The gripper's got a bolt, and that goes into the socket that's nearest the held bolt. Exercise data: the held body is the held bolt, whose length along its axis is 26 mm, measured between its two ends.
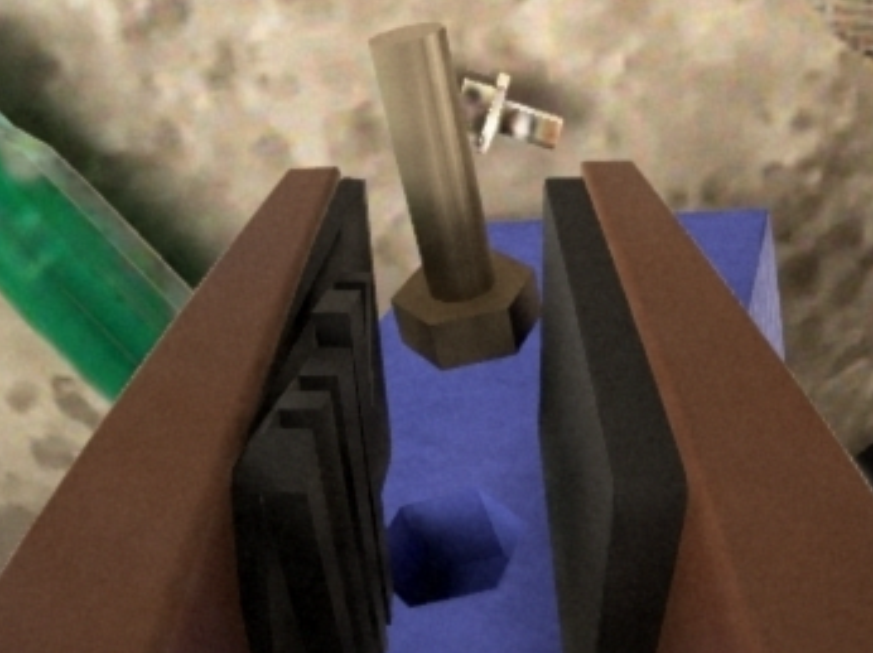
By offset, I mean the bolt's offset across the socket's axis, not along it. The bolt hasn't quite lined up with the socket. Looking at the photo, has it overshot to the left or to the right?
It has overshot to the right.

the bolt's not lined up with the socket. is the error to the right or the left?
to the right

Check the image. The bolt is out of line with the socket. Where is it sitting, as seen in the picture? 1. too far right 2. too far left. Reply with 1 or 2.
1

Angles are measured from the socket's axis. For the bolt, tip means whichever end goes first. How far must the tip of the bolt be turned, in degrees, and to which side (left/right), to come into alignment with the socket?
5 degrees, right

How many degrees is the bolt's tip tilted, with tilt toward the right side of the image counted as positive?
-5°

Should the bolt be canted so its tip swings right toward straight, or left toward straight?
Right

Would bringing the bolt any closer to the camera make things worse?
Yes
